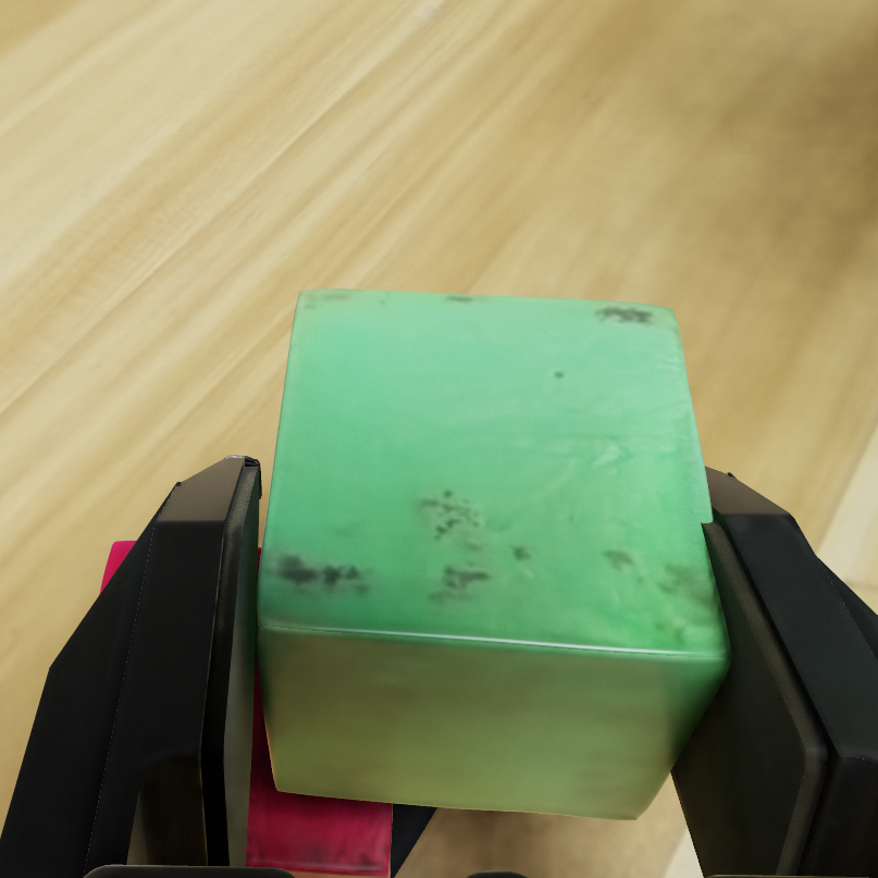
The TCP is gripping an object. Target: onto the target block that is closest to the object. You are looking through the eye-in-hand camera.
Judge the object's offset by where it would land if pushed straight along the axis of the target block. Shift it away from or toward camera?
Toward
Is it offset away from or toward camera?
Away
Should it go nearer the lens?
Yes
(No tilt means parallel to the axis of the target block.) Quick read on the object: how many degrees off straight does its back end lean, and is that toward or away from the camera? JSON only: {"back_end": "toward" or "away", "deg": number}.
{"back_end": "away", "deg": 4}
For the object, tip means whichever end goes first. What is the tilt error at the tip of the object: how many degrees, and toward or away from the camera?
4° toward the camera
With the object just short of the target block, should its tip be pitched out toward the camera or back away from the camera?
Back away from the camera
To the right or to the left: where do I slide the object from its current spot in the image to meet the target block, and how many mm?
To the left, 26.4 mm
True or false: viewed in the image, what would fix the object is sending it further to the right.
False
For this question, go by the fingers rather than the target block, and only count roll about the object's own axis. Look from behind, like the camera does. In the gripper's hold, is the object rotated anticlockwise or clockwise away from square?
It's rotated clockwise by 3 degrees.
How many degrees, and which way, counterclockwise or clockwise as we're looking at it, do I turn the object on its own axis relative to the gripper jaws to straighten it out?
3 degrees counterclockwise
